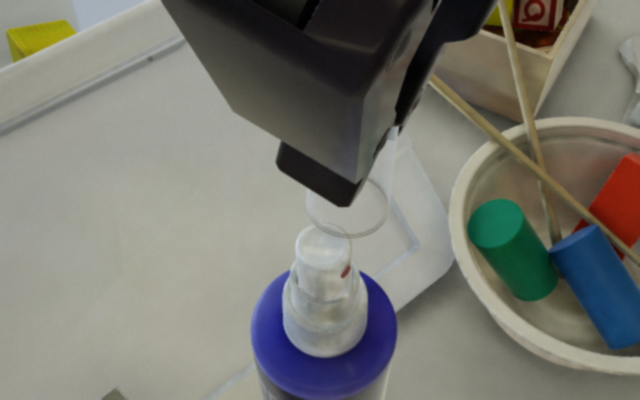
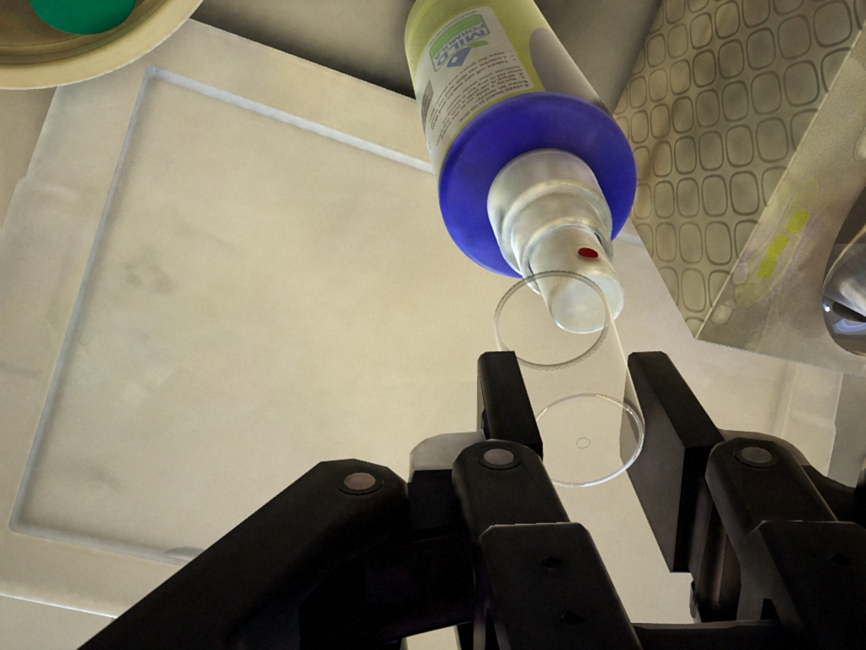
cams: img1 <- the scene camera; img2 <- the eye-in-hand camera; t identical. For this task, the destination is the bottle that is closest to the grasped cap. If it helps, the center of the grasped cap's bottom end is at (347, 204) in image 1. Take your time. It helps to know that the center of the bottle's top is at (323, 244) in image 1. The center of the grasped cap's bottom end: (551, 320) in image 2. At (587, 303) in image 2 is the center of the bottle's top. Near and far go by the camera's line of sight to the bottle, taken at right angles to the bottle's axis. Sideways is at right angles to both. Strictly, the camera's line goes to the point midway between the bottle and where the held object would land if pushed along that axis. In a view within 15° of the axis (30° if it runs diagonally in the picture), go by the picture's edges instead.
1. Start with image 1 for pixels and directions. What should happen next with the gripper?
Swing the grasped cap's back end 3.0° toward the viewer, pivoting on its leading end. Move the grasped cap 6.3 mm to the left and 7.6 mm toward the viewer. Then guide it straight on.
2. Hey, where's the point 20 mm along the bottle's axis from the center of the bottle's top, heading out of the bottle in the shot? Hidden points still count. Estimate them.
(324, 204)
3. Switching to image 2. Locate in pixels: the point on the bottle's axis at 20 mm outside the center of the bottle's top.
(611, 359)
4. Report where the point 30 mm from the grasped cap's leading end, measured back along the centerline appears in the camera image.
(576, 416)
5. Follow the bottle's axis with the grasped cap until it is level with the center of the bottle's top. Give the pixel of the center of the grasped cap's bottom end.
(542, 296)
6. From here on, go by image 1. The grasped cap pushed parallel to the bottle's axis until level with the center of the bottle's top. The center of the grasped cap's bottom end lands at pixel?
(346, 223)
